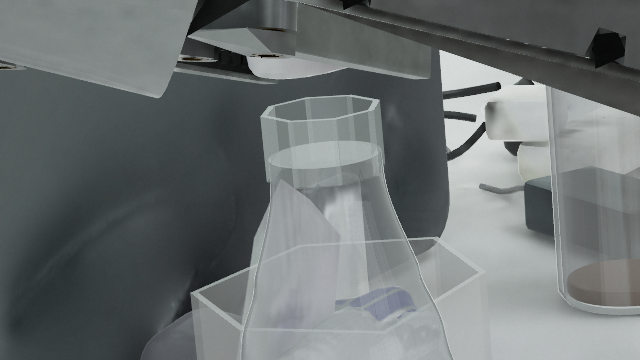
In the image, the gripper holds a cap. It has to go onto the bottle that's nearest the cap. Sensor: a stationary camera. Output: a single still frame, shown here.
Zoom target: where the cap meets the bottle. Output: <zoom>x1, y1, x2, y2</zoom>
<zoom>210, 0, 430, 220</zoom>
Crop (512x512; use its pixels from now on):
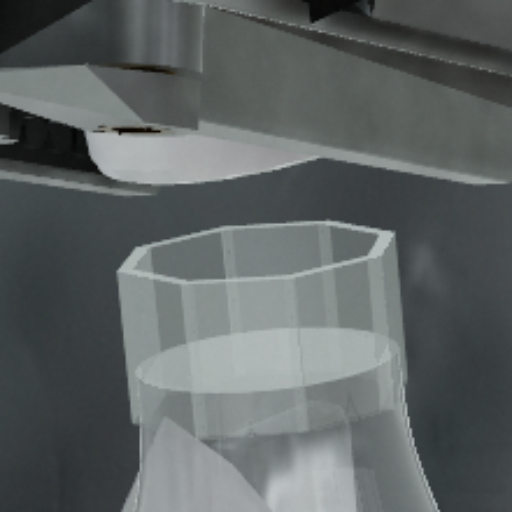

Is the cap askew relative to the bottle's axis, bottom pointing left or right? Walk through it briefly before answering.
Bottom at (261, 137)
10 mm back along its center line: (239, 39)
If it were straight, that would be at (252, 36)
The difference has a component of 13.2 px left
At about 10.32 px/mm, that's 13.2 / 10.32 = 1.3 mm
Its top leans asin(1.3 / 10) = 7° that way, so its bottom points right
Answer: right

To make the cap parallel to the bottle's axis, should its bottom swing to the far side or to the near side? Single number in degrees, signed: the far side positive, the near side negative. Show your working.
If it were straight, the cap would be seen about 80° from end-on
It's seen about 77° from end-on
Its top leans 80 - 77 = 3° to the near side, so its bottom points to the far side
Answer: -3

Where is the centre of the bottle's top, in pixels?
(255, 250)

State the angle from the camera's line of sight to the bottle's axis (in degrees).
78

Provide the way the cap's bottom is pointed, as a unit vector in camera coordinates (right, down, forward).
[0.21, 0.94, 0.28]

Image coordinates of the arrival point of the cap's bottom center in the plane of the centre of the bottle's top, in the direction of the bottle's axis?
(270, 247)

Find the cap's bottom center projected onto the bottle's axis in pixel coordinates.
(245, 140)
